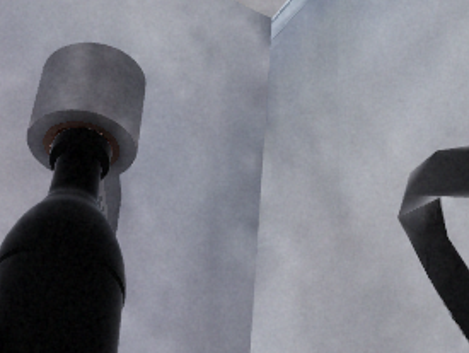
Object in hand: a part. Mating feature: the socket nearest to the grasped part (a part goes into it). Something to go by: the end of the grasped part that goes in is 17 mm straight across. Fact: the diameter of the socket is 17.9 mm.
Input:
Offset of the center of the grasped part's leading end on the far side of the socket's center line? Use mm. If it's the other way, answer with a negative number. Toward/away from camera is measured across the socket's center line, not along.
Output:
-5
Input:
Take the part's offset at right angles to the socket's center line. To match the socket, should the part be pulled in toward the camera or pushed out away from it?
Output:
Pushed out
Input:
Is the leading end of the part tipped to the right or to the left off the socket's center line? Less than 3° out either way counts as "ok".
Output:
ok
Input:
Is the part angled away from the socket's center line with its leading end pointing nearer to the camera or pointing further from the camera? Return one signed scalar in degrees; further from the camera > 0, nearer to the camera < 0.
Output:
9.7
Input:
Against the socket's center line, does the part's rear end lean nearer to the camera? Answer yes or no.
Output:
Yes
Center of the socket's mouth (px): (81, 146)
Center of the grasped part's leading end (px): (81, 148)
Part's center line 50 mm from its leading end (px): (56, 291)
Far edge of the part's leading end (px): (77, 170)
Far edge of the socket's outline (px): (77, 165)
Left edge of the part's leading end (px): (51, 143)
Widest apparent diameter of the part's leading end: 61 px
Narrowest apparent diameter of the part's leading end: 46 px
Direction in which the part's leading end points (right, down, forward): [0.14, -0.59, 0.80]
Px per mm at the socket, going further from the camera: 2.2
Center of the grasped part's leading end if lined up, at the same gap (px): (78, 158)
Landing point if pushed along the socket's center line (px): (83, 137)
